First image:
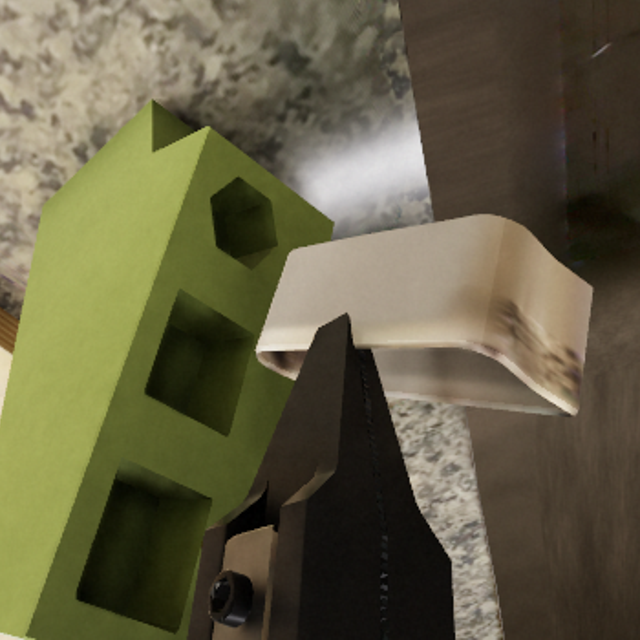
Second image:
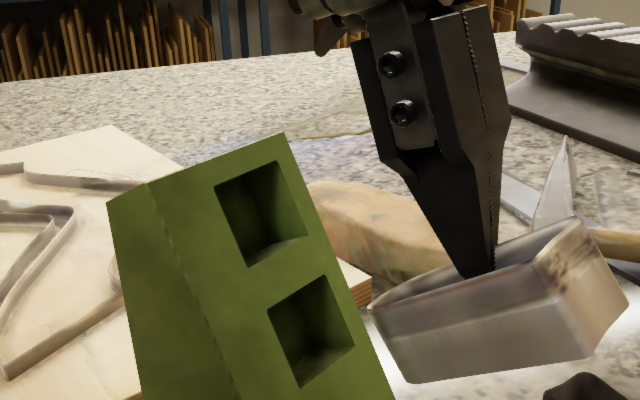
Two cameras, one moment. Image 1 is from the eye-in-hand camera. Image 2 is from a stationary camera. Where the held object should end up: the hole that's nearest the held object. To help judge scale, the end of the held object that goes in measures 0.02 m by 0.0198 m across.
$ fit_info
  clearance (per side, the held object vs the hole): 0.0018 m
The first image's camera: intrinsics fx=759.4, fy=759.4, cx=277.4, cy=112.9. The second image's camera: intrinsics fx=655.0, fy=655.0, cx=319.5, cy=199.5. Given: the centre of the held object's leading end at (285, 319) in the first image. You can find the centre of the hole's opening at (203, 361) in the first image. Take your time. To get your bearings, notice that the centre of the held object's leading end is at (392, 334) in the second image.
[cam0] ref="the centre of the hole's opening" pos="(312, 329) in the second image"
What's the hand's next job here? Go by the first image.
Tilt the held object's back end 7 degrees toward the top of the picture and 6 degrees further from the camera, pivoting on its leading end. Move the held object 5.1 mm toward the bottom of the picture. Then guide it straight in.
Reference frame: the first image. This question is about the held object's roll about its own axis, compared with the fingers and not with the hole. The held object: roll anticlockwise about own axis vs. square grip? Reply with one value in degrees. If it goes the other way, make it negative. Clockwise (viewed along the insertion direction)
-1
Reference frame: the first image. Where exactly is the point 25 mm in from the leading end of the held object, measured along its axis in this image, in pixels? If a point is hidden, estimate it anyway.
(379, 317)
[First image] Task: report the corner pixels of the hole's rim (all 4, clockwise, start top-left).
(178, 287), (255, 335), (228, 438), (143, 393)
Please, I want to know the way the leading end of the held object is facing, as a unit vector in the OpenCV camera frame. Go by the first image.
[-0.64, 0.21, 0.74]
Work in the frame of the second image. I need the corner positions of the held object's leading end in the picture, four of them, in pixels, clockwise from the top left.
(361, 308), (384, 291), (422, 359), (401, 378)
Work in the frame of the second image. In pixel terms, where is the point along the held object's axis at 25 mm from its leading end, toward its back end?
(466, 312)
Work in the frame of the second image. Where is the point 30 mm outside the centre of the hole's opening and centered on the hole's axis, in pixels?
(390, 322)
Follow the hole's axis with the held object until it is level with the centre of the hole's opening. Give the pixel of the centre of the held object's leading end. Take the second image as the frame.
(325, 338)
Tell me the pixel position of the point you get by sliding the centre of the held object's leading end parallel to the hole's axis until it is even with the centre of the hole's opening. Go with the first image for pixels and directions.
(200, 337)
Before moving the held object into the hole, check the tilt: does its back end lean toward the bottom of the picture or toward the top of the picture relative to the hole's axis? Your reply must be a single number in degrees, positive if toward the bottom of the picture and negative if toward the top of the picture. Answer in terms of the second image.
-8
